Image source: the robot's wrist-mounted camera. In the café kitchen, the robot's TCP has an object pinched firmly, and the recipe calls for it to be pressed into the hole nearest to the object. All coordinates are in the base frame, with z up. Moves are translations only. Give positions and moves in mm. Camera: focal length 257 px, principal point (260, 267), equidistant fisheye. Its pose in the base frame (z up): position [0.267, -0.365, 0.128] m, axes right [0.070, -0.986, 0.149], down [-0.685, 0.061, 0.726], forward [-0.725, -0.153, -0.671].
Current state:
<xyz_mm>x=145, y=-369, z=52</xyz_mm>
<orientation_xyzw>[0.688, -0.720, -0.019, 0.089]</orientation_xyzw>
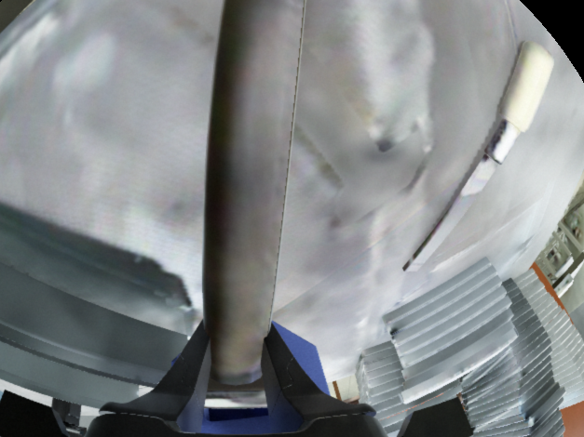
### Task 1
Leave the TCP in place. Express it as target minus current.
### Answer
x=0, y=0, z=0
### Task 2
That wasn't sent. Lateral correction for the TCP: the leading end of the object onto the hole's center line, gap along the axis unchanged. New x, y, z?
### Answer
x=145, y=-375, z=53
